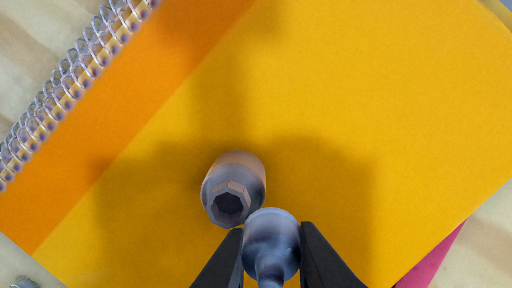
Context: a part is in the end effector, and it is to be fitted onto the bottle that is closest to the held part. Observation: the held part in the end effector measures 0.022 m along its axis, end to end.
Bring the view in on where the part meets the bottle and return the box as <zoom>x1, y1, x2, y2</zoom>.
<zoom>150, 88, 350, 288</zoom>
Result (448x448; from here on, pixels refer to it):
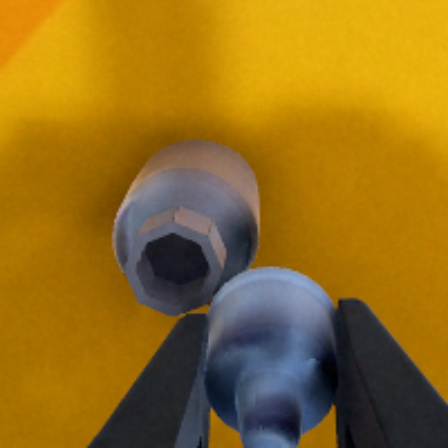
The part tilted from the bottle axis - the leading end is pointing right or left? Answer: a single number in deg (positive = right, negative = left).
-2
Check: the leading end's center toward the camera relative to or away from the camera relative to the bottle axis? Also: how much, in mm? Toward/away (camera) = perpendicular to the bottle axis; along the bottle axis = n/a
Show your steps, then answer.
Leading end at (273, 324), bottle at (173, 269)
Gap along the axis ≈ 3.4 mm
Pushed straight on, it lands at (273, 314)
Its miss has a component of 25.0 px away from the camera
Scale that way ≈ 7.36 px/mm
Offset = 25.0 / 7.36 = 3.4 mm
Answer: Away, 3.4 mm
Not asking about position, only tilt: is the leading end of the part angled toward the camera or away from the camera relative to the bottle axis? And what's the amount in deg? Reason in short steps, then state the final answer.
If it were straight, the part would be seen about 22° from end-on
It's seen about 33° from end-on
Its rear end leans 33 - 22 = 11° away from the camera, so its leading end points toward the camera
Answer: Toward, 11°
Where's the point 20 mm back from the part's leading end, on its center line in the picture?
(271, 431)
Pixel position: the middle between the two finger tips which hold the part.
(271, 345)
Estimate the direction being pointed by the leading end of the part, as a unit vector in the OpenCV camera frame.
[0.05, -0.35, 0.93]
